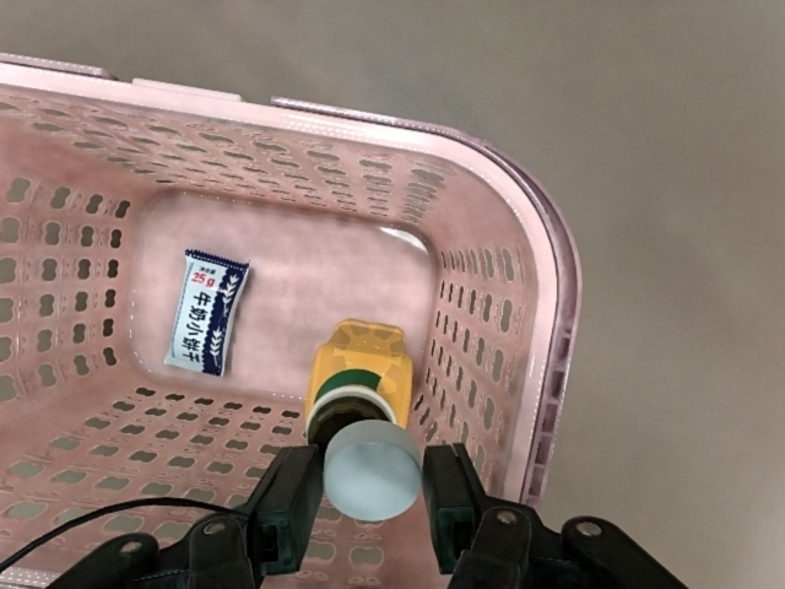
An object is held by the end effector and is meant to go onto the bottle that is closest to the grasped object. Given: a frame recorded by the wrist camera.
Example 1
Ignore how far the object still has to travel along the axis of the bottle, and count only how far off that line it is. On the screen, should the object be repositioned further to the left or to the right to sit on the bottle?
It should be repositioned further to the left.
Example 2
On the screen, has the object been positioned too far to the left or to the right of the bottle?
It has been positioned too far to the right.
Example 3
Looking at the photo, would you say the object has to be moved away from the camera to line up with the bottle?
No
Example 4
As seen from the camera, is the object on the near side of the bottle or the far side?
far
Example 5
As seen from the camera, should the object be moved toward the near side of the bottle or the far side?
near
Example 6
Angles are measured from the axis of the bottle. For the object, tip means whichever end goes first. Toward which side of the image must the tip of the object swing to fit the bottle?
Right
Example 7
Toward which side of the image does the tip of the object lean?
Left
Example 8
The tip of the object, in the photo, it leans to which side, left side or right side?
left
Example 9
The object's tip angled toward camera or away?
toward
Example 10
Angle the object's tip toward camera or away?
away
